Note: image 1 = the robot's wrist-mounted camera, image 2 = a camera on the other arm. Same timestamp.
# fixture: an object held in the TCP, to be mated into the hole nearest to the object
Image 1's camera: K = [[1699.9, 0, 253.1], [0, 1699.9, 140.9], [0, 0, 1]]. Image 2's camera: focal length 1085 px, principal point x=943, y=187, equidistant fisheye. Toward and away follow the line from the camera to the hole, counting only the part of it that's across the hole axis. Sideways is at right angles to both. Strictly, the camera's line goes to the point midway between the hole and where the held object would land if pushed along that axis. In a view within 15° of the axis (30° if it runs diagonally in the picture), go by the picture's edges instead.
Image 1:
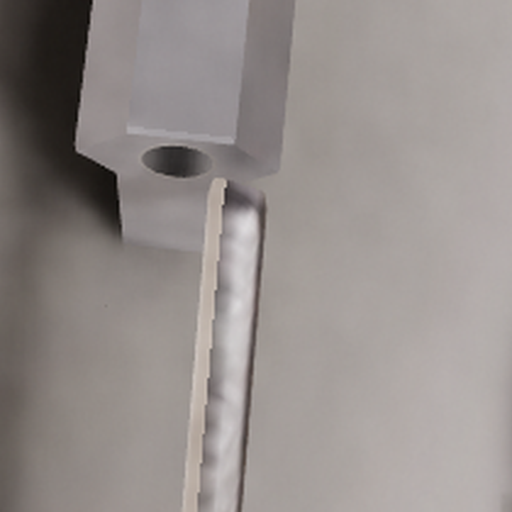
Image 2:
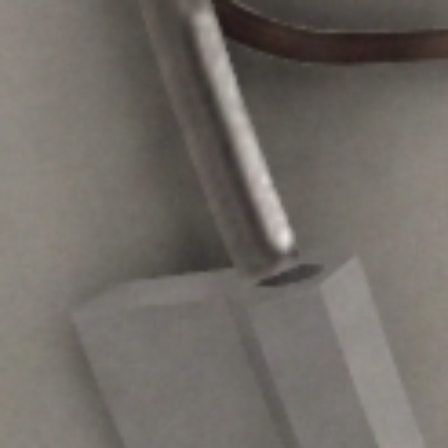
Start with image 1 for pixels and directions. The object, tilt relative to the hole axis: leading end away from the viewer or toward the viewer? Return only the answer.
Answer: Toward
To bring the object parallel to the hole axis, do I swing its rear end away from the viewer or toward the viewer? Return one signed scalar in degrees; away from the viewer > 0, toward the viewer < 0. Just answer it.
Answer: -5
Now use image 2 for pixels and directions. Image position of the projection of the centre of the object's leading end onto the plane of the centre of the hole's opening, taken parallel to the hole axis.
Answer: x=278, y=292
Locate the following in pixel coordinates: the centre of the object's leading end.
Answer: x=274, y=280
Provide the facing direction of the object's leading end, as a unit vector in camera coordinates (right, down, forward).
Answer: [0.21, 0.92, 0.34]
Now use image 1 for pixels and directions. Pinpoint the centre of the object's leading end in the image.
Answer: x=237, y=178
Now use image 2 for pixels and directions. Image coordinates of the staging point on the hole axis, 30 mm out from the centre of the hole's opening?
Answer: x=223, y=52
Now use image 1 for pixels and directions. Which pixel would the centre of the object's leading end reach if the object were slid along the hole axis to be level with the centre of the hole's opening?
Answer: x=239, y=162
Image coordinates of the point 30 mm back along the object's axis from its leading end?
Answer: x=211, y=494
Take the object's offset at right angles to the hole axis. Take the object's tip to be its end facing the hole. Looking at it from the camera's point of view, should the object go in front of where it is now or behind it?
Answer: behind
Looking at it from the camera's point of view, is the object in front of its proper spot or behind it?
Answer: front
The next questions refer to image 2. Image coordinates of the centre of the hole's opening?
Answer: x=288, y=275
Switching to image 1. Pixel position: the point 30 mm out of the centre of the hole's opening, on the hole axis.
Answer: x=144, y=470
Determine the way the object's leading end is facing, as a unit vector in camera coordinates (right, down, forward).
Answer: [0.08, -0.98, 0.19]
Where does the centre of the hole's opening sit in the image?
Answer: x=177, y=162
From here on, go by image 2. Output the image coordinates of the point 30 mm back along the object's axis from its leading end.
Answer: x=190, y=52
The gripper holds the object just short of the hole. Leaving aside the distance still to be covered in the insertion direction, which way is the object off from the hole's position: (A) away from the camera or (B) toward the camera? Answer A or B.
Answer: B
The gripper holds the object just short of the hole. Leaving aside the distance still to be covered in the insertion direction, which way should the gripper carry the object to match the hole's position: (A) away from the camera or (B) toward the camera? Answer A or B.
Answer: A
